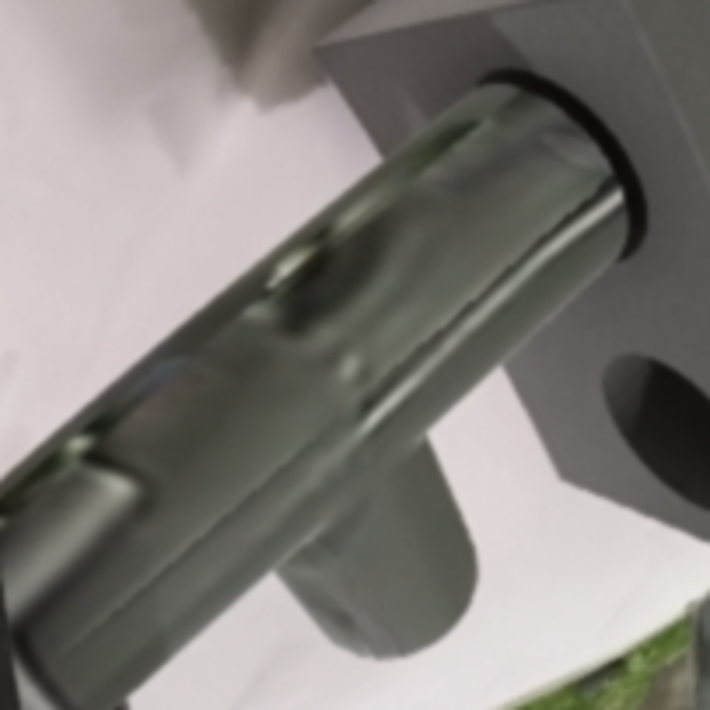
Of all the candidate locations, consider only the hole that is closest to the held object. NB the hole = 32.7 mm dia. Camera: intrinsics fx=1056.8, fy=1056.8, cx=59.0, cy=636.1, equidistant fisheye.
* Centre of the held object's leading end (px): x=542, y=175
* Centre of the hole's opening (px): x=555, y=167
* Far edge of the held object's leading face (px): x=502, y=210
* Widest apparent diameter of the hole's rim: 234 px
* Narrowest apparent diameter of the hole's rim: 122 px
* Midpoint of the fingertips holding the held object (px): x=27, y=578
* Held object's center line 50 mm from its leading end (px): x=299, y=383
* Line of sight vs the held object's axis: 55.8°
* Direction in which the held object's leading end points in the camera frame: [0.75, -0.66, -0.03]
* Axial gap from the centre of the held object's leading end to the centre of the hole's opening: 0.4 mm
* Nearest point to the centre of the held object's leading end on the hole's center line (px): x=553, y=169
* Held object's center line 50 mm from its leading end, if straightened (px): x=298, y=386
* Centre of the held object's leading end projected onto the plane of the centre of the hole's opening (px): x=544, y=173
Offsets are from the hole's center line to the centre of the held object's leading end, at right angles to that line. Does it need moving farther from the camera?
No.
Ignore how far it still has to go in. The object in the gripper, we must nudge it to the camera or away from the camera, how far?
To the camera, 3.3 mm.
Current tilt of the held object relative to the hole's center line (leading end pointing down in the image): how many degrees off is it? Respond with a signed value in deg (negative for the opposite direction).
+0.3
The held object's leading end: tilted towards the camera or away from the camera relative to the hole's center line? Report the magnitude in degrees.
Away, 1.3°
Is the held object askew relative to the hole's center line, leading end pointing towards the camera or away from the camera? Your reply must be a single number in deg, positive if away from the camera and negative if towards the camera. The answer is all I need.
+1.3
